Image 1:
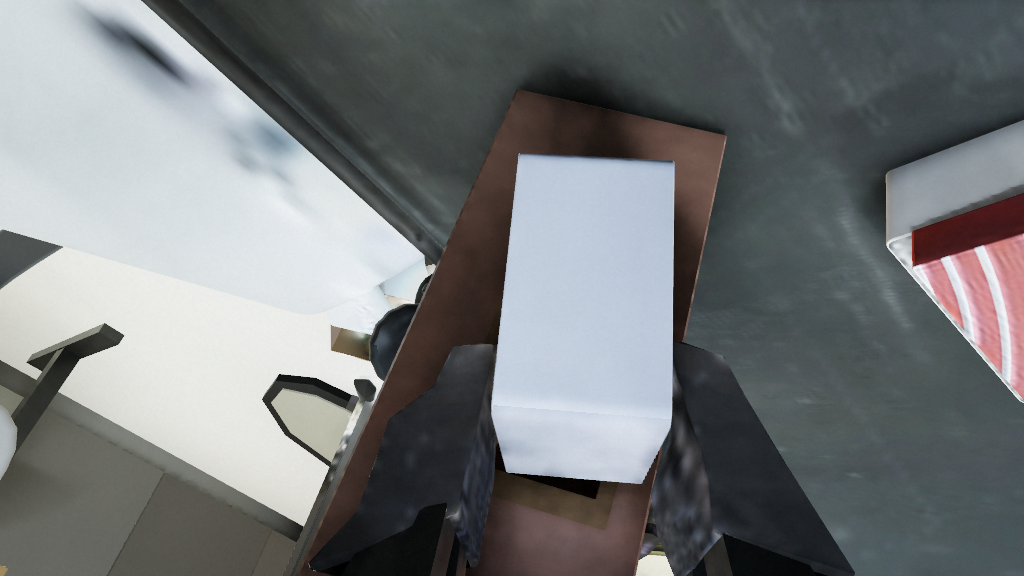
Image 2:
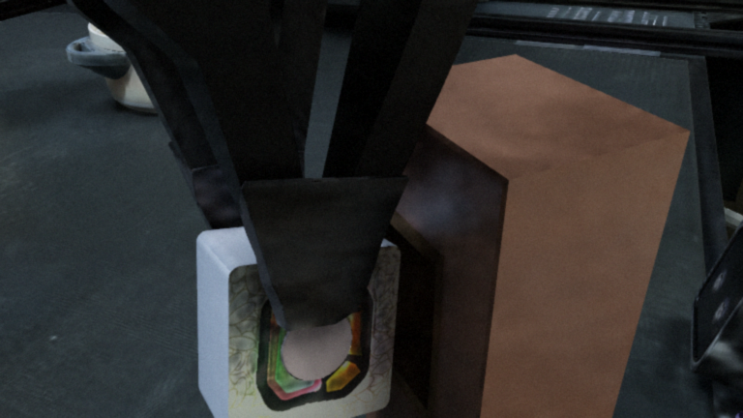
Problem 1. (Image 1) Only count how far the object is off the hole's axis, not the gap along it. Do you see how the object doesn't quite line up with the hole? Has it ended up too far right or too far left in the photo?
It's ended up too far right.

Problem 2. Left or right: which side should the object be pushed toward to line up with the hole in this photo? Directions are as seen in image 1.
left

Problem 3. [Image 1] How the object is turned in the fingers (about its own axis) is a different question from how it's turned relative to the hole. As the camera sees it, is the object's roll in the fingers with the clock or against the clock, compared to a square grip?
with the clock

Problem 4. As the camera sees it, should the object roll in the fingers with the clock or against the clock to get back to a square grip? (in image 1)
against the clock

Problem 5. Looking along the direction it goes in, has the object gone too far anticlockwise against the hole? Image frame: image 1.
Yes

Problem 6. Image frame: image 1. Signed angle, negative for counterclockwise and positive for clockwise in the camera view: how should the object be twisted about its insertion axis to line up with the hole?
11°

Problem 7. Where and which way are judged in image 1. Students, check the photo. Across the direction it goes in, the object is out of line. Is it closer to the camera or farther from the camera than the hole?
Closer

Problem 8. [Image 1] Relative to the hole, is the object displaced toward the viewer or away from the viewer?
Toward the viewer

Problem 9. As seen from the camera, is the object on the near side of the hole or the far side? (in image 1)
near

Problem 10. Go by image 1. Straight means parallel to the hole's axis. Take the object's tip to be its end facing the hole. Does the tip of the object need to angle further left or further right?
Further left

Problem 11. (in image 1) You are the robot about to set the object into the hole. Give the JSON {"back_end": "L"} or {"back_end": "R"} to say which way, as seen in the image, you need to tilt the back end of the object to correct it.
{"back_end": "R"}

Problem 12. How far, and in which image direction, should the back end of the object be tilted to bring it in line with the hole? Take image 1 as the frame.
2° to the right

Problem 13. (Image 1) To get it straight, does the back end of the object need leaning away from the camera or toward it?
Away from the camera

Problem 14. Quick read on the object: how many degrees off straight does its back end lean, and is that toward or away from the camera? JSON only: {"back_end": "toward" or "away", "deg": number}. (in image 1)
{"back_end": "toward", "deg": 10}
